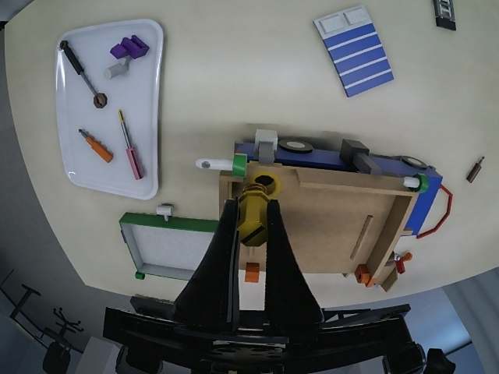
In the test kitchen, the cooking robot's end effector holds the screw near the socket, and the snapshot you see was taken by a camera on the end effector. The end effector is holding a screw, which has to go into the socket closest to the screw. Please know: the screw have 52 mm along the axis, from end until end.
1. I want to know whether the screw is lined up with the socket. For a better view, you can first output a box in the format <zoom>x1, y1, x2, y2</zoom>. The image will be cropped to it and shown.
<zoom>180, 120, 310, 250</zoom>
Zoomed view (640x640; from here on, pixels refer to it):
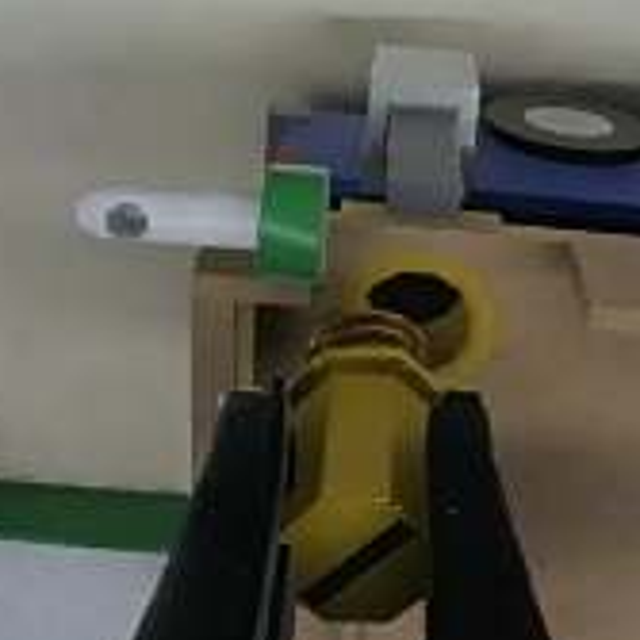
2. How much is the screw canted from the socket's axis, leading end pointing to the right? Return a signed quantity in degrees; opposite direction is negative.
0
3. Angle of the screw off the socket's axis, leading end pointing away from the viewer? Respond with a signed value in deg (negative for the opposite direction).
0
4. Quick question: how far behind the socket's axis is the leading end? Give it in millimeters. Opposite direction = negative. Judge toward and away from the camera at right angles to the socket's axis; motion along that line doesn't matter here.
-3.9
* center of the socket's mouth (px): (413, 327)
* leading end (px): (368, 347)
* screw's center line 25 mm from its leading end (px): (363, 436)
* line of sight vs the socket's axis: 28°
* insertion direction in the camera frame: [0.05, -0.47, 0.88]
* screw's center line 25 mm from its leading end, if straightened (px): (362, 437)
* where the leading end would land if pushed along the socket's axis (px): (370, 305)
